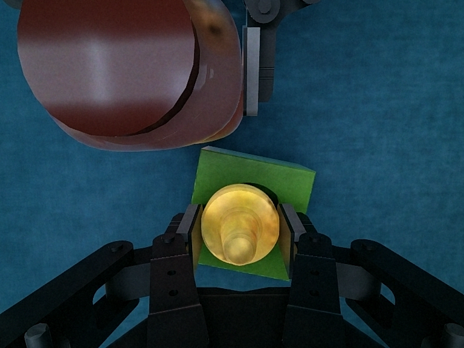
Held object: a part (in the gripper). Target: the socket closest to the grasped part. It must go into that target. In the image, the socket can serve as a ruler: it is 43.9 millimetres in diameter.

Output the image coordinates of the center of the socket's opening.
(247, 220)

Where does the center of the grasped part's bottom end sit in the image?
(240, 220)

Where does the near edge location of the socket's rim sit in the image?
(243, 182)

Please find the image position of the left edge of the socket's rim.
(209, 224)

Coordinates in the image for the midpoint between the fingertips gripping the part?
(240, 224)

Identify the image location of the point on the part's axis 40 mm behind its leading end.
(240, 242)

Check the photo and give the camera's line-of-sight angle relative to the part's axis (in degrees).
13.9°

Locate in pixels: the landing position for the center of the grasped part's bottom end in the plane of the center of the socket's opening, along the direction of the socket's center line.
(240, 219)

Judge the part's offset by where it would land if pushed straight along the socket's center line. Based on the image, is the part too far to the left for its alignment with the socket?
Yes

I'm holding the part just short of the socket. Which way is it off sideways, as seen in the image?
Left.

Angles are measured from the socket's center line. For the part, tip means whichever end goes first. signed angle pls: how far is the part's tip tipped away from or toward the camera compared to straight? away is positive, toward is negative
+3.0°

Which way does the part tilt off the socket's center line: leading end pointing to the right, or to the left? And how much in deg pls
right, 0.8°
